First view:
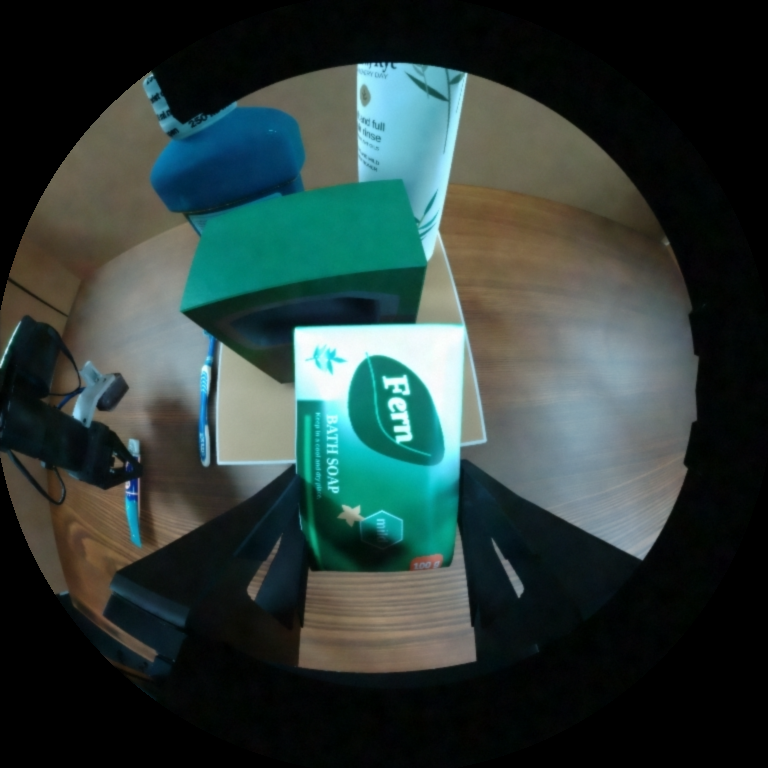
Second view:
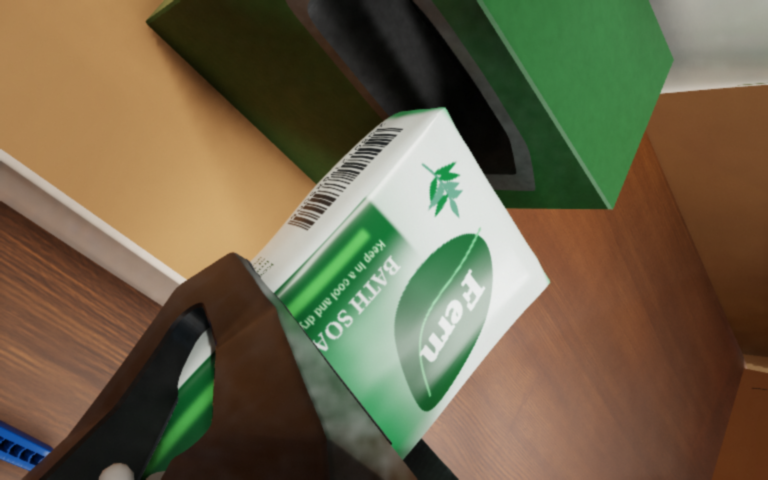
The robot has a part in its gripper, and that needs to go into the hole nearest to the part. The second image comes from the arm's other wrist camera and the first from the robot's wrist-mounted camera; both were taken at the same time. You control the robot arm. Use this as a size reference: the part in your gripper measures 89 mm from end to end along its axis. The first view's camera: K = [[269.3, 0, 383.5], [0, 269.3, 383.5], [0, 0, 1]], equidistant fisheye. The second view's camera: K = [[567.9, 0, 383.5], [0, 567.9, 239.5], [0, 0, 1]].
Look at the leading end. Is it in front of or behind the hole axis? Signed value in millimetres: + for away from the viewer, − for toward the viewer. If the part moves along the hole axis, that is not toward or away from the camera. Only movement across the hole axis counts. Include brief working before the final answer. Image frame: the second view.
The second view: leading end at (477, 195), hole at (419, 90)
The first view: leading end at (380, 328), hole at (307, 323)
Let g be the gap along the axis, d the offset away from the second view's camera, and s the offset to the right in the second view
s ≈ 22.6 mm
In the second view it looks 12.8 mm out along the axis: 0.82 g + 0.57 d - 0.06 s = 12.8
In the first view it looks 25.1 mm across the axis (right is positive): 0.8 d + 0.6 s = 25.1
Solving: g = 7.2 mm, d = 14.4 mm
=> 14.4

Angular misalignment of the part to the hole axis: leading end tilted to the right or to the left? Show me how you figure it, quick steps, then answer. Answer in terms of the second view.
Leading end at (477, 195)
30 mm back along its center line: (393, 291)
If it were straight, that would be at (420, 306)
The difference has a component of 30.0 px to the left
At about 4.64 px/mm, that's 30.0 / 4.64 = 6.5 mm
Its tail end leans asin(6.5 / 30) = 13° that way, so its leading end points to the right
=> Right

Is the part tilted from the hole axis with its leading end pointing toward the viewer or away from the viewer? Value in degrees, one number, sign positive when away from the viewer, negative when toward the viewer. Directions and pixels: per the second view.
-6
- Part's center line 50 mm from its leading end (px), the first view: (382, 470)
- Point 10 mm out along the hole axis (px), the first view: (308, 347)
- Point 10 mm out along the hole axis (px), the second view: (398, 125)
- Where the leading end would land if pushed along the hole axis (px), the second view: (490, 171)
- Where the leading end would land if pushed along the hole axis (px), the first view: (378, 310)
